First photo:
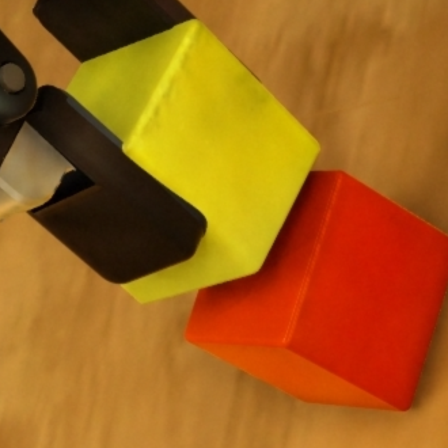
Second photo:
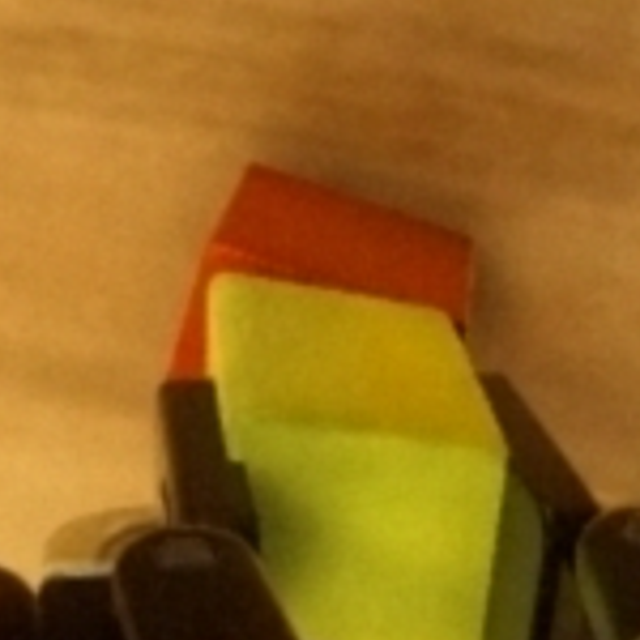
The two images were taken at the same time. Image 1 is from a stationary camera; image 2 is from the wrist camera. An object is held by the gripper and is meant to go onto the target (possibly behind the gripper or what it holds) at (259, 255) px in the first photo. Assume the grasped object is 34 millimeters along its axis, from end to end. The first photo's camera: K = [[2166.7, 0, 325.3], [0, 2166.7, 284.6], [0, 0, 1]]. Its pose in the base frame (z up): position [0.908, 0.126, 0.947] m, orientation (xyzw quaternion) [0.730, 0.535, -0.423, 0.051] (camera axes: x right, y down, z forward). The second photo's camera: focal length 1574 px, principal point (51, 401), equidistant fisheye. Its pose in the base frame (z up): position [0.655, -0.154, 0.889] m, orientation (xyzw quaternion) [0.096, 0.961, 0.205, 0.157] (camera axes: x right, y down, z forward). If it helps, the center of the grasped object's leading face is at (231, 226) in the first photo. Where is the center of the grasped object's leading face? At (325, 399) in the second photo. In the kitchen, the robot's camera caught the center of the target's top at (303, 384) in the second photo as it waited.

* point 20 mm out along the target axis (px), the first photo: (176, 209)
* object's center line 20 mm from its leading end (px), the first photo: (157, 154)
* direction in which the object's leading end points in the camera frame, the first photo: [0.60, 0.59, 0.54]
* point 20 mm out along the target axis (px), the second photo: (281, 459)
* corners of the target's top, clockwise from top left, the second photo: (208, 235), (471, 327), (391, 524), (144, 437)
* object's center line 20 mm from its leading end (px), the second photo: (349, 487)
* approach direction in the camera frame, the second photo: [0.26, -0.42, 0.87]
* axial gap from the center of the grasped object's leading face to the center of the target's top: 6.3 mm
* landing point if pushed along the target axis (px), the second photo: (330, 377)
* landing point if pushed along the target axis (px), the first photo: (256, 240)
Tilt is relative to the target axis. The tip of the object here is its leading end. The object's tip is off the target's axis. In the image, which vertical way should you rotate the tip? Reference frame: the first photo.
Up
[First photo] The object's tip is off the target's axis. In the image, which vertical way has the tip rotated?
Down
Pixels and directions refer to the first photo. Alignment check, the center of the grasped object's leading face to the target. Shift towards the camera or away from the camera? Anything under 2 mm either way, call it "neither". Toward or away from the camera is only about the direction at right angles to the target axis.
towards
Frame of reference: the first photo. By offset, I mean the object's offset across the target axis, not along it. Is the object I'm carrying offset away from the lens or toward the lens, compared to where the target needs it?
It's offset away from the lens.
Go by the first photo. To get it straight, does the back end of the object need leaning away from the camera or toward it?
Toward the camera
